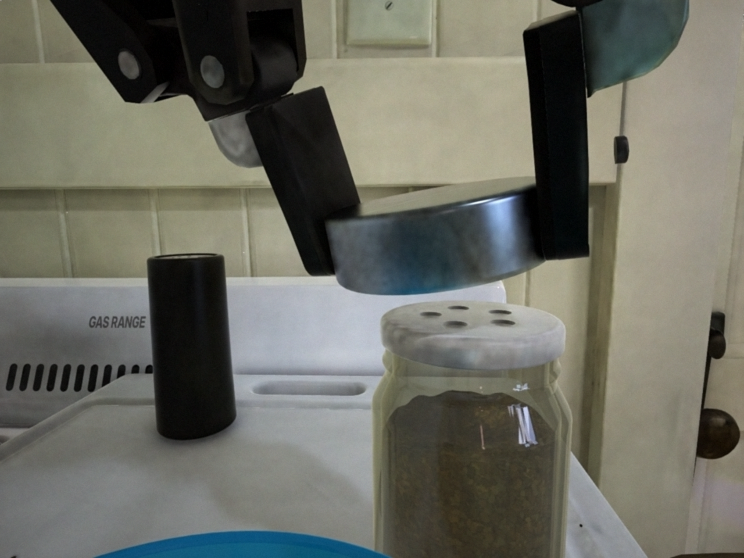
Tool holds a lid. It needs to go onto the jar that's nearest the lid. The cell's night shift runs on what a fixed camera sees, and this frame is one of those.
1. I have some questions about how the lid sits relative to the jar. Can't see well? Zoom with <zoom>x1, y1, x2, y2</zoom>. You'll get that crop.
<zoom>210, 50, 640, 480</zoom>
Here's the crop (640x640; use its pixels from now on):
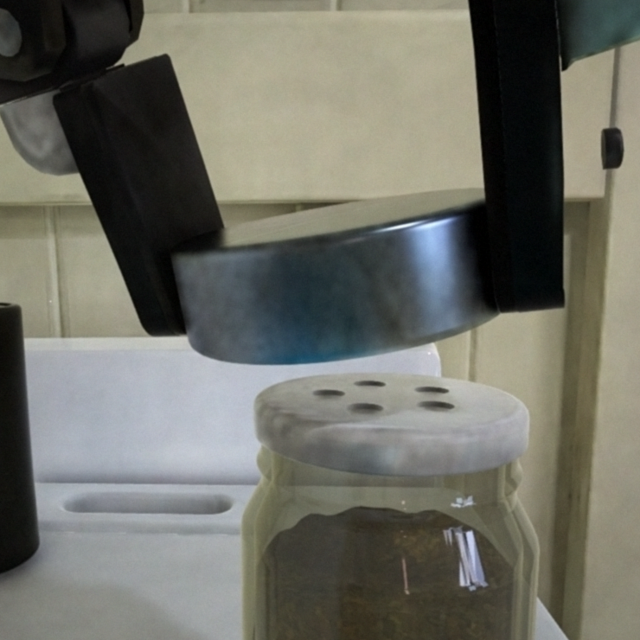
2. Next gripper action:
Swing the lid's tail end 8 degrees to the right and 8 degrees further from the camera, pivoting on its bottom. Move the lid 6.0 mm to the right and 1.9 mm further from the camera. Then guide it straight on.
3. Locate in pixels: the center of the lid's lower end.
[343, 315]
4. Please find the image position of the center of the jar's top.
[385, 395]
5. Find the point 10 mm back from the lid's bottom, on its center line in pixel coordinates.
[333, 245]
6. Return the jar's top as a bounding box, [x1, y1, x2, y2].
[253, 371, 528, 432]
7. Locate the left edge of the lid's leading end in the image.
[194, 335]
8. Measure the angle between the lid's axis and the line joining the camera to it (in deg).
77 degrees
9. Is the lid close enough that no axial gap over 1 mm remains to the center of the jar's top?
No
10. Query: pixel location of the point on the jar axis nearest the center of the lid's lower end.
[386, 314]
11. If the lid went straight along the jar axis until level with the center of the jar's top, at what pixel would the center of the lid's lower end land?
[342, 397]
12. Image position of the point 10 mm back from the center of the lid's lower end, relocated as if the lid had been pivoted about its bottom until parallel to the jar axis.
[344, 244]
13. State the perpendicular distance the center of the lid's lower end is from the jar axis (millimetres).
6.3 mm
